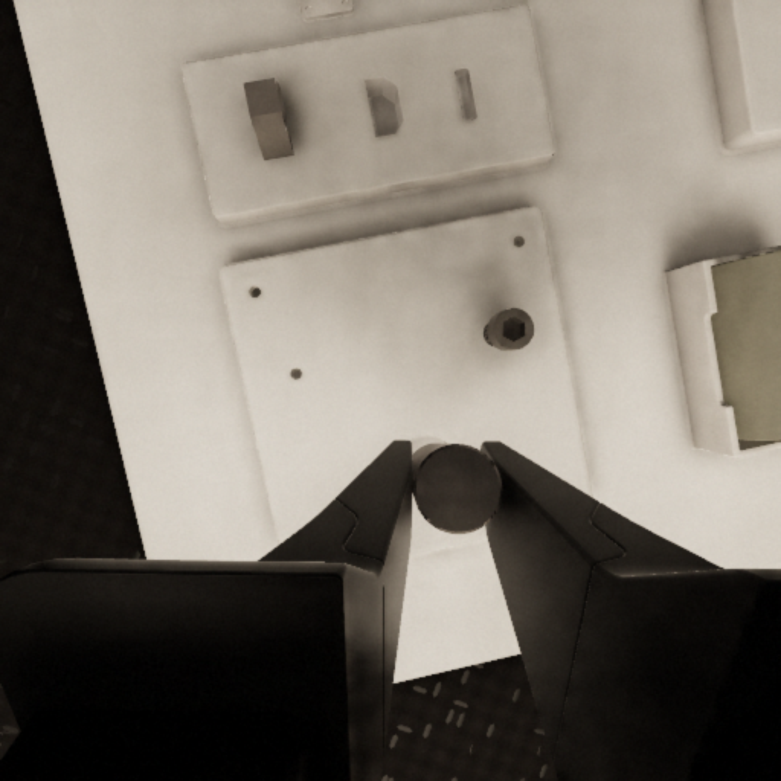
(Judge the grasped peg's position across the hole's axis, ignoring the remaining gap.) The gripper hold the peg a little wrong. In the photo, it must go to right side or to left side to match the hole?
Right side
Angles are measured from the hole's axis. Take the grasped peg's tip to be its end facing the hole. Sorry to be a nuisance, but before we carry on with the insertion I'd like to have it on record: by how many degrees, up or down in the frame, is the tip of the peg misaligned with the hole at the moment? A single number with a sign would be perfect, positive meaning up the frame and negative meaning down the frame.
-9°
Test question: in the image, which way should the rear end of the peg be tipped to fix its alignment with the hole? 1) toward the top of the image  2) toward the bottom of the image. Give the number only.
2
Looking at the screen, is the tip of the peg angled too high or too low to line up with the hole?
Too low
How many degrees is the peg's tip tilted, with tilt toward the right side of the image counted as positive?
4°
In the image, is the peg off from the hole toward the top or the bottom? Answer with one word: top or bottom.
top
